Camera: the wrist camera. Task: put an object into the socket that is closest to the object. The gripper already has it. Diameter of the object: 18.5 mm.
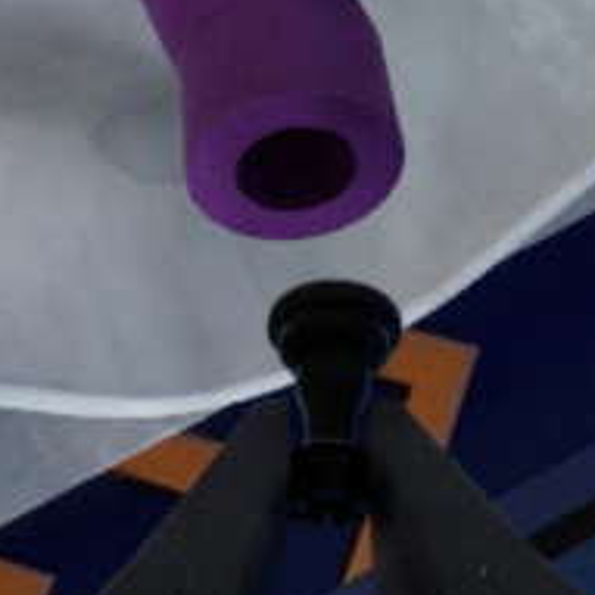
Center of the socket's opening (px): [296, 170]
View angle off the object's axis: 55.4°
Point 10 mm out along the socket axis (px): [303, 219]
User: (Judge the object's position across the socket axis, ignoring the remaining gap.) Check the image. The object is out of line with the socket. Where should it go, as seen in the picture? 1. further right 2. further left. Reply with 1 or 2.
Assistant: 2
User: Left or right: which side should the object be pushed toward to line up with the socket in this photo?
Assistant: left
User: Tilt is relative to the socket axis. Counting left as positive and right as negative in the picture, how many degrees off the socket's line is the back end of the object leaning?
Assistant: 9.0°
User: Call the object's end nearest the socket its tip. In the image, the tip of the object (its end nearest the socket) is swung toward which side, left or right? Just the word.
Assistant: right
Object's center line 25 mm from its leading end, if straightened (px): [360, 482]
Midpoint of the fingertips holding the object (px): [337, 420]
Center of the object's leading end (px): [335, 316]
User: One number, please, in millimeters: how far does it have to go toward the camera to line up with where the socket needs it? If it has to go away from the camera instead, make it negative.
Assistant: -4.4 mm
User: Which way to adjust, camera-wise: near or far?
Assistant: Far.
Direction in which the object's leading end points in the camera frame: [0.00, -0.68, 0.73]
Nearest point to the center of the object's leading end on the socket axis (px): [320, 337]
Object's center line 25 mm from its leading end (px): [329, 486]
